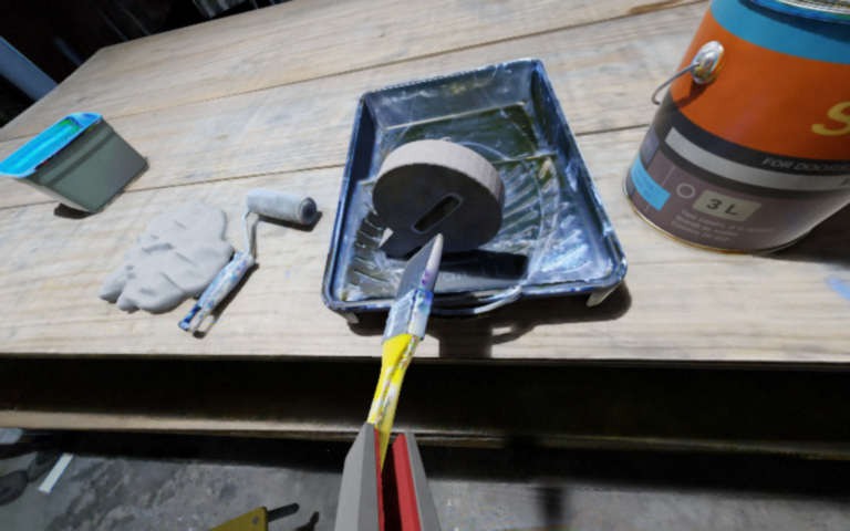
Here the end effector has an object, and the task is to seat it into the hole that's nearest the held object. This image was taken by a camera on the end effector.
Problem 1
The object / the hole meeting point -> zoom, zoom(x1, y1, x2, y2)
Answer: zoom(280, 140, 640, 500)
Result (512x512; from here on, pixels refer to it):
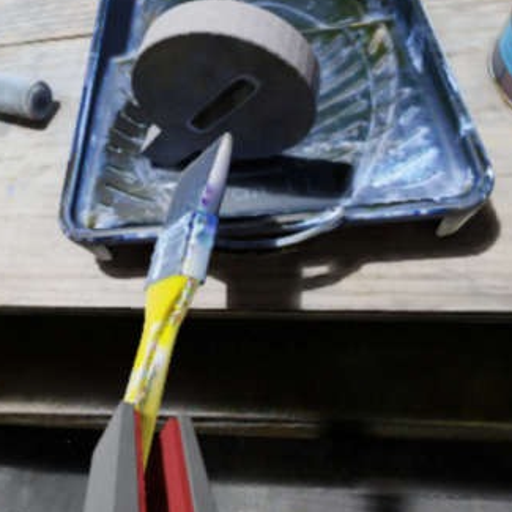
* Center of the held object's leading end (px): (205, 154)
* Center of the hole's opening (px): (220, 107)
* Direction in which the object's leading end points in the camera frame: [0.21, -0.85, 0.49]
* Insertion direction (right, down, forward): [0.24, -0.85, 0.47]
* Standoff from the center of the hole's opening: 24.1 mm
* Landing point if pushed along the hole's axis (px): (216, 116)
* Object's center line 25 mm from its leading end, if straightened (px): (193, 199)

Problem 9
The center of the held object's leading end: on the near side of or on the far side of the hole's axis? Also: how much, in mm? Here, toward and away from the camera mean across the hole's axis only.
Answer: Far side, 8.6 mm

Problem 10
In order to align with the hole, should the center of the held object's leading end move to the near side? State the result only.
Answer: Yes

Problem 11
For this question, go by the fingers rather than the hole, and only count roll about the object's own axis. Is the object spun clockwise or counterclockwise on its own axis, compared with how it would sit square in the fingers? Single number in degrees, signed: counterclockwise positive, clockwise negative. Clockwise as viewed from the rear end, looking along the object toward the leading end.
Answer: -1

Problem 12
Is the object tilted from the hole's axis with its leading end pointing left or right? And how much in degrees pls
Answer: Left, 1 degree

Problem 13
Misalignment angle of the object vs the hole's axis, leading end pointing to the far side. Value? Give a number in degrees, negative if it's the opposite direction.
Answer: 1

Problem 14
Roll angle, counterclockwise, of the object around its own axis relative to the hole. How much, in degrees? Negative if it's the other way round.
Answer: 4

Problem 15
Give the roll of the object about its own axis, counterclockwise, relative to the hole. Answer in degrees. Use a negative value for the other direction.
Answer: 4

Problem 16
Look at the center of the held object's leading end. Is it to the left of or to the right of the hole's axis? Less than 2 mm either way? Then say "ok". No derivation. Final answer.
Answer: ok

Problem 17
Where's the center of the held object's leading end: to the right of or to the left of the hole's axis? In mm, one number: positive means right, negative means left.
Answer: -0.3
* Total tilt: 2 degrees
